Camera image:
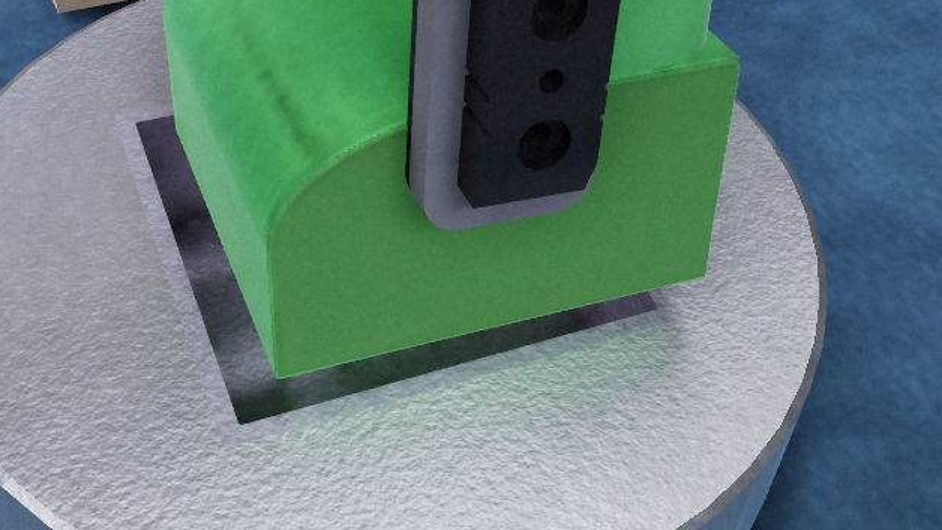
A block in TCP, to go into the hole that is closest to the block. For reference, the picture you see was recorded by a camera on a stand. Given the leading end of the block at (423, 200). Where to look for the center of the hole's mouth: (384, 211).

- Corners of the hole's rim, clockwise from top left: (134, 122), (492, 51), (658, 308), (239, 425)
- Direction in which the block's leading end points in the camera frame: [-0.04, 0.81, 0.58]
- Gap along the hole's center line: 5.8 mm
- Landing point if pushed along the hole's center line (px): (422, 226)
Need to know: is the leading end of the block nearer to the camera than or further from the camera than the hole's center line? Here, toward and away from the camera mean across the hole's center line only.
Nearer
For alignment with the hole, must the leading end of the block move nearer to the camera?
No
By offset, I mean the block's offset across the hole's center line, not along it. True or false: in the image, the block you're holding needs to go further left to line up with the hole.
True
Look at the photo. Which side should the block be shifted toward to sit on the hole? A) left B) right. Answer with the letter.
A
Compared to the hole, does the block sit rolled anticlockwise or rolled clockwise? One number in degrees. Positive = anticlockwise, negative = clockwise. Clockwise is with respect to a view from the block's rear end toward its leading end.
-1
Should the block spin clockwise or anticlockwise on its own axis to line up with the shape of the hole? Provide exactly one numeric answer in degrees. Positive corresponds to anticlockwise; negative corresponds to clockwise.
1
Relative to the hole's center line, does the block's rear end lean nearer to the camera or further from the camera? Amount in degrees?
9° further
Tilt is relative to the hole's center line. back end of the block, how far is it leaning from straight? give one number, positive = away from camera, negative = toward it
+9°
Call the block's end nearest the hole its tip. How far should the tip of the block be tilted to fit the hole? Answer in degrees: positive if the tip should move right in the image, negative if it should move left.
-2°
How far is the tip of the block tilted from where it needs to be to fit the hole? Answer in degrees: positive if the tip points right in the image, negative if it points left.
+2°
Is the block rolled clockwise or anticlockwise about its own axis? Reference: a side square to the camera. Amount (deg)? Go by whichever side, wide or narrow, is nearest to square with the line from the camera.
20° anticlockwise
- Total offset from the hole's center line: 6.6 mm
